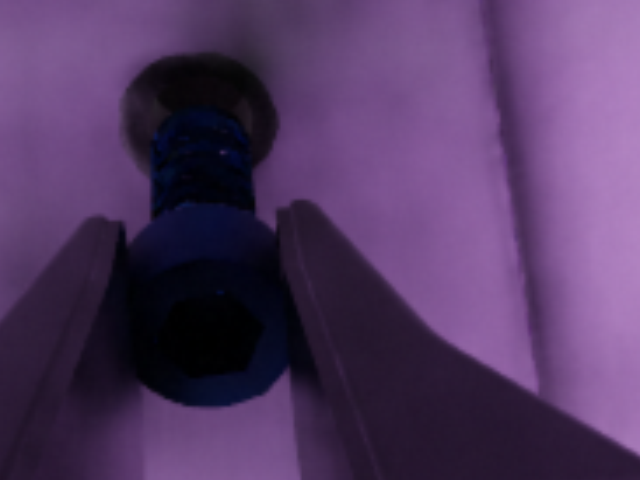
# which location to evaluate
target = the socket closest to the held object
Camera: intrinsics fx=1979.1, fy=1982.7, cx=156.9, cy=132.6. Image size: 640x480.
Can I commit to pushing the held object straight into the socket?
No. Swing the held object's tail end 2 degrees closer to the camera, pivoting on its leading end. Then guide it straight in.
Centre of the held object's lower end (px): (200, 146)
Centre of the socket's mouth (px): (200, 123)
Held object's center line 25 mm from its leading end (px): (208, 311)
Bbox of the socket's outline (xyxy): [148, 75, 252, 169]
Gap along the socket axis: 3.8 mm
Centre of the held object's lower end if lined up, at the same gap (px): (200, 142)
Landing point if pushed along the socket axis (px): (200, 126)
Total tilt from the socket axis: 2 degrees
